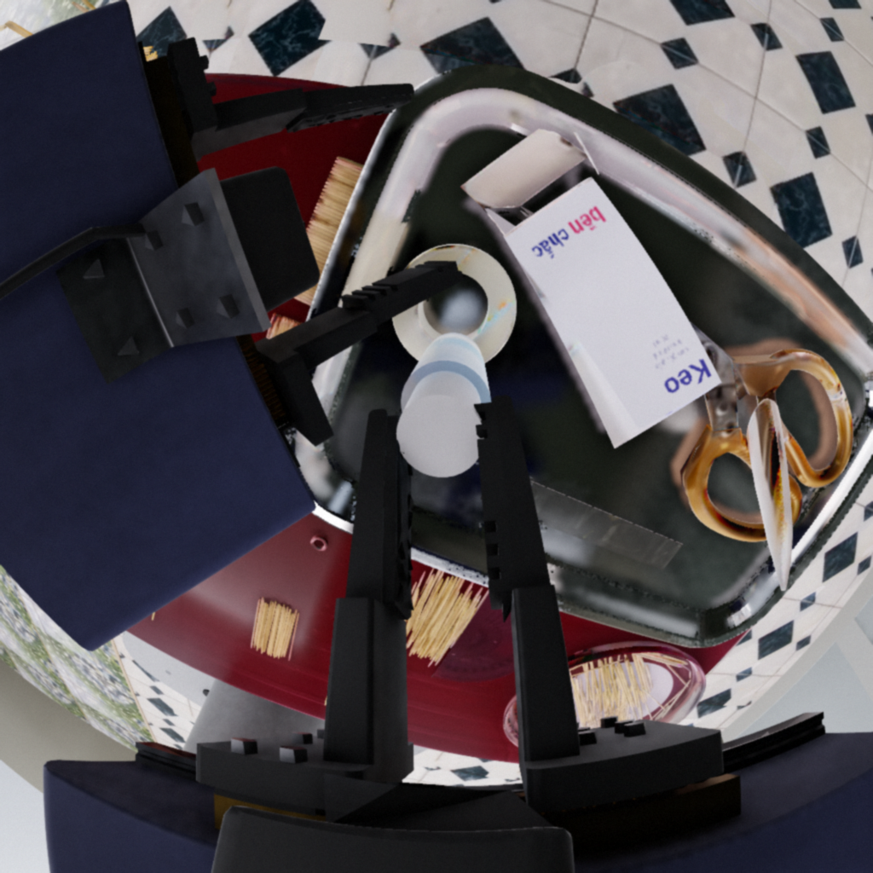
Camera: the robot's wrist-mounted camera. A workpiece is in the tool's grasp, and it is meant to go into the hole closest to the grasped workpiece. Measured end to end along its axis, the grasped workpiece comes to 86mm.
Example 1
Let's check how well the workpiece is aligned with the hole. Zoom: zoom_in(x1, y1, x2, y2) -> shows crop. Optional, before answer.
zoom_in(370, 230, 610, 470)
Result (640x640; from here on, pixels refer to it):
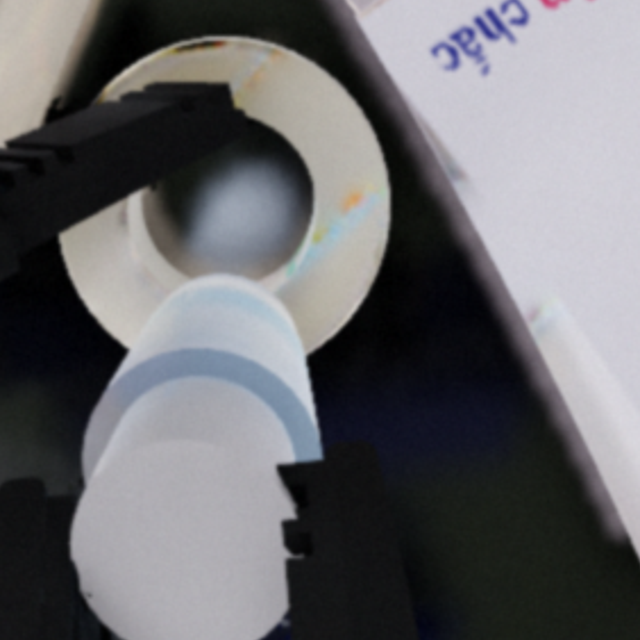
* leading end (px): (224, 348)
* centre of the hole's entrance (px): (221, 211)
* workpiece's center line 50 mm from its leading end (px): (208, 432)
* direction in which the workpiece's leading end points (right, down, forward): [0.07, -0.33, 0.94]
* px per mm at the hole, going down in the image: 7.0
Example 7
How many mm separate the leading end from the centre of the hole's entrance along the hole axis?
Can't tell exactly when looking along the axis: about 0 to 13 mm. A look from the side would settle it.
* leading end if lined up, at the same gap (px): (219, 214)
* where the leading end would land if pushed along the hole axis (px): (225, 341)
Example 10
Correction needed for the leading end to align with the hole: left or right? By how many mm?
left, 1 mm
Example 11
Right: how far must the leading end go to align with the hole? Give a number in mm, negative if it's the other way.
-1
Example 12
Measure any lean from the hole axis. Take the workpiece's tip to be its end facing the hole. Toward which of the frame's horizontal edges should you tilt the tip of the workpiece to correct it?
Toward the top edge
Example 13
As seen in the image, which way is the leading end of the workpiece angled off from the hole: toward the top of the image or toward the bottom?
bottom
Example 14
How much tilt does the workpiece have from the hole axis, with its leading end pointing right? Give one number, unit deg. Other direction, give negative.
-1
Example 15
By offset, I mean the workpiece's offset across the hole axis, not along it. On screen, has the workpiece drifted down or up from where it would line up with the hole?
Down
